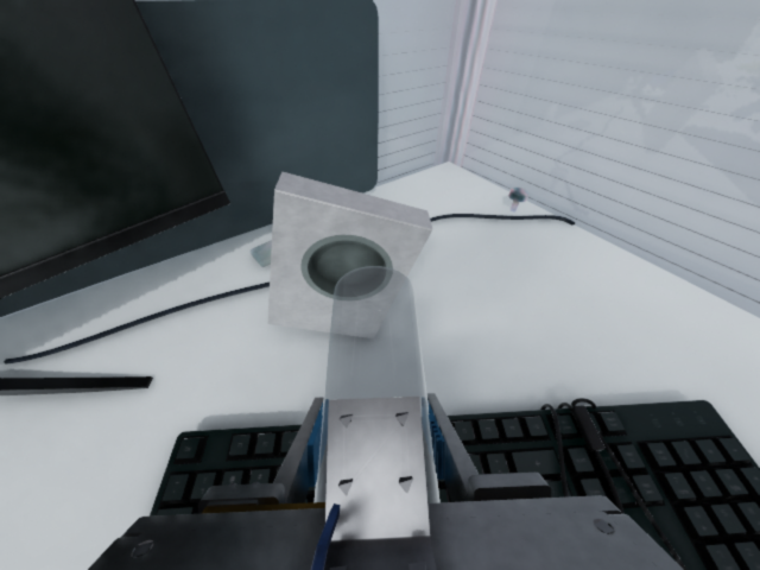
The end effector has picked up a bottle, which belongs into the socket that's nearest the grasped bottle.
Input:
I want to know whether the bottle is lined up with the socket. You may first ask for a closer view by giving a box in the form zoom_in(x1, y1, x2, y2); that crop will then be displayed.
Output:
zoom_in(260, 200, 480, 420)
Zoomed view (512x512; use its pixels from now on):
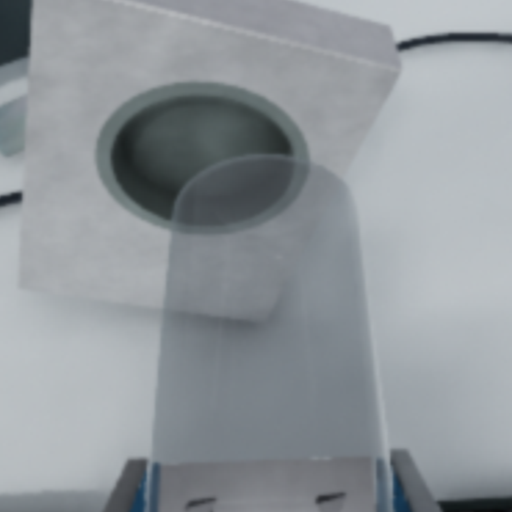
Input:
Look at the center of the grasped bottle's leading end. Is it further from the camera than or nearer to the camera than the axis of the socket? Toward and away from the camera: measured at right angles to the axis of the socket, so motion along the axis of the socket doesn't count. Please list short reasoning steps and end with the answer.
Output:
Leading end at (265, 206), socket at (204, 167)
Gap along the axis ≈ 14.0 mm
Pushed straight in, it lands at (264, 177)
Its miss has a component of 9.5 px further from the camera
Scale that way ≈ 2.01 px/mm
Offset = 9.5 / 2.01 = 4.7 mm
Final answer: further
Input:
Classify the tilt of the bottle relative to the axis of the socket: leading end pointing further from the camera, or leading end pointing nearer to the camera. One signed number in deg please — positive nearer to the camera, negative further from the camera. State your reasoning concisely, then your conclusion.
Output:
Leading end at (265, 206)
50 mm back along its center line: (267, 340)
If it were straight, that would be at (270, 332)
The difference has a component of 9.4 px further from the camera
At about 1.8 px/mm, that's 9.4 / 1.8 = 5.2 mm
Its tail end leans asin(5.2 / 50) = 6° that way, so its leading end points nearer to the camera
Final answer: +6
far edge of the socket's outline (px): (206, 226)
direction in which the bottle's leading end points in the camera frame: [-0.02, -0.80, 0.61]
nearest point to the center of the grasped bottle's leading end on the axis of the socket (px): (202, 196)
